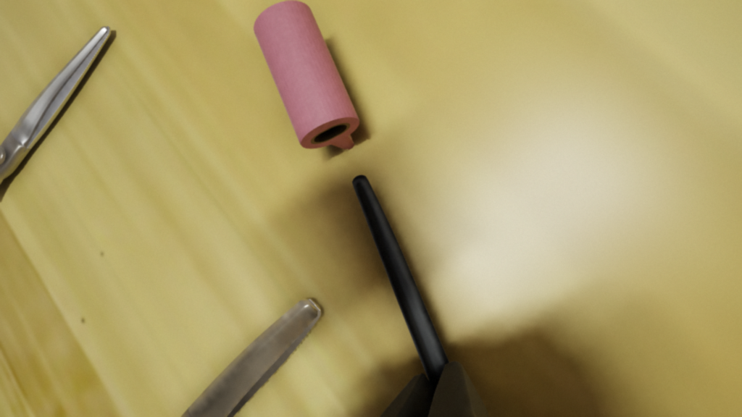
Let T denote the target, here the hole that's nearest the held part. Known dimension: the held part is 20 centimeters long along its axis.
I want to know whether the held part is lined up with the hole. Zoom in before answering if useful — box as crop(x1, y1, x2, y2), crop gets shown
crop(260, 80, 450, 270)
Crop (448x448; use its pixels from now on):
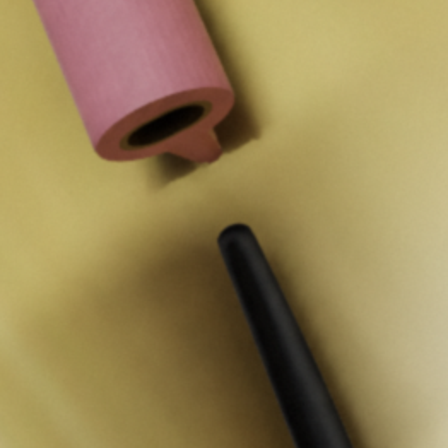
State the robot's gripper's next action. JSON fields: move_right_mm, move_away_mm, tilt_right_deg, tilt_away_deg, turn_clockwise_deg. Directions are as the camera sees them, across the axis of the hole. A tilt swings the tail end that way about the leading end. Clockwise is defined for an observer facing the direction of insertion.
{"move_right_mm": -2.4, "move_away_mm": -0.5, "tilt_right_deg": 1, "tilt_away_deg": 1, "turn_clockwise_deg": 0}
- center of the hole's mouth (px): [165, 126]
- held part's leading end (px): [230, 226]
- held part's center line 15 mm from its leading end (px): [277, 343]
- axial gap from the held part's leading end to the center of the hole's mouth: 14.2 mm
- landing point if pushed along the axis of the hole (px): [184, 119]
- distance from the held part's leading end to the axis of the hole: 2.4 mm
